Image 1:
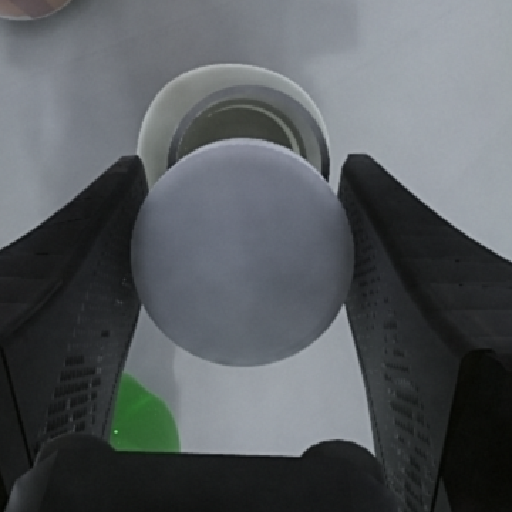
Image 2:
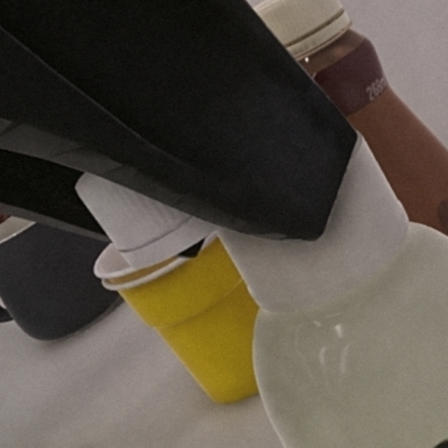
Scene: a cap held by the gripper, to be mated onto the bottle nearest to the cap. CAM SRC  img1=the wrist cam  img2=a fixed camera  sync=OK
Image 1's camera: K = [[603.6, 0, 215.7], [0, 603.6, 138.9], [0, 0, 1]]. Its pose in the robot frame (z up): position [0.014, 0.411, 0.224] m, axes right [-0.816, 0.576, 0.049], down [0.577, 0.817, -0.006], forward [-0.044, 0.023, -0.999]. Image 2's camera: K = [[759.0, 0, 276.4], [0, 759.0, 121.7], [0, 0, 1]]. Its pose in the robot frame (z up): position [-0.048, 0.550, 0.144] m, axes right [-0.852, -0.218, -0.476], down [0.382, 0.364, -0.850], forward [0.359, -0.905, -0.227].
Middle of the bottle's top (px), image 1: [249, 166]
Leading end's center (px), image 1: [242, 237]
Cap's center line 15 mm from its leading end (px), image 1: [241, 254]
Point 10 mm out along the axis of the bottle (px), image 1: [254, 168]
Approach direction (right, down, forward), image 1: [-0.05, 0.01, 1.00]
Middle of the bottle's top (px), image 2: [284, 175]
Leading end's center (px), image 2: [218, 198]
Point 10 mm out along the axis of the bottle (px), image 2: [259, 130]
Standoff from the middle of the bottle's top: 4 mm
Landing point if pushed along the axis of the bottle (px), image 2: [229, 217]
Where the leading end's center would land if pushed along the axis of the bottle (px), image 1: [241, 233]

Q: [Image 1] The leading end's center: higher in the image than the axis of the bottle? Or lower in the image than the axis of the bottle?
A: Lower

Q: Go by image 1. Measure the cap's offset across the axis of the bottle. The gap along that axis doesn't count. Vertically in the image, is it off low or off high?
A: Low

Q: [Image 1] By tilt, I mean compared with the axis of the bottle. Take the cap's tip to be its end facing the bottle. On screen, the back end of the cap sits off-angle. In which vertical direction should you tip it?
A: Up
